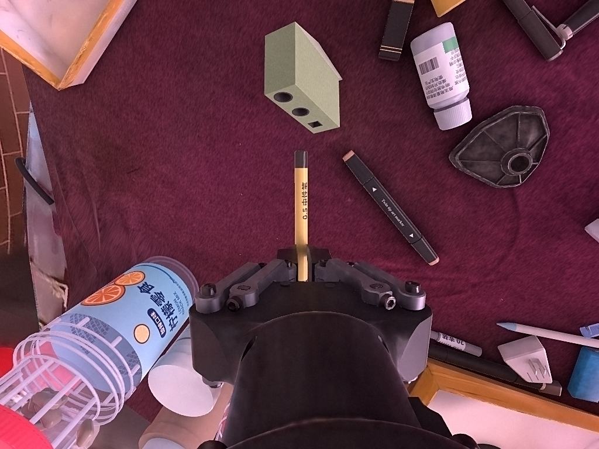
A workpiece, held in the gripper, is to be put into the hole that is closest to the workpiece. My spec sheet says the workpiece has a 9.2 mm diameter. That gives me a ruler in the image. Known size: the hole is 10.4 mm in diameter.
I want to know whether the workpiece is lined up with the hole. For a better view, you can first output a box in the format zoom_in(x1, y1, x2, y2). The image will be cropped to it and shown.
zoom_in(250, 90, 370, 210)
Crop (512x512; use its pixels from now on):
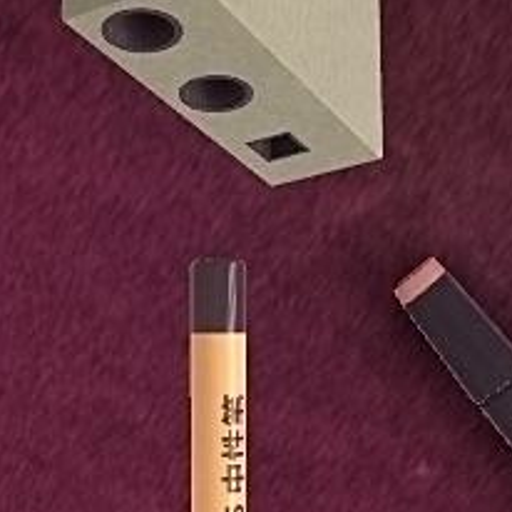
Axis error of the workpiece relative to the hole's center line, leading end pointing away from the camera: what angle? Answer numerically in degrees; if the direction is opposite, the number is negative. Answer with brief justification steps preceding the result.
If it were straight, the workpiece would be seen about 68° from end-on
It's seen about 87° from end-on
Its rear end leans 87 - 68 = 19° farther from the camera, so its leading end points closer to the camera
Answer: -19
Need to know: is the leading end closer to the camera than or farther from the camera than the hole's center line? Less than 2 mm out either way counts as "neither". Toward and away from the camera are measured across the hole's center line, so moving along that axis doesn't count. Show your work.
Leading end at (218, 259), hole at (216, 94)
Gap along the axis ≈ 31.9 mm
Pushed straight in, it lands at (217, 77)
Its miss has a component of 16.8 px closer to the camera
Scale that way ≈ 2.98 px/mm
Offset = 16.8 / 2.98 = 5.6 mm
Answer: Closer
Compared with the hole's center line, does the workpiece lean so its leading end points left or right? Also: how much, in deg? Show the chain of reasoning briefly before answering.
Leading end at (218, 259)
30 mm back along its center line: (218, 442)
If it were straight, that would be at (219, 437)
The difference has a component of 0.7 px left
At about 6.06 px/mm, that's 0.7 / 6.06 = 0.1 mm
Its rear end leans asin(0.1 / 30) = 0° that way
Answer: 0 deg
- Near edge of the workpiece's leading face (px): (218, 257)
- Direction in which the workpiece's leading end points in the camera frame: [0.00, -0.99, -0.17]
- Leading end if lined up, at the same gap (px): (216, 272)
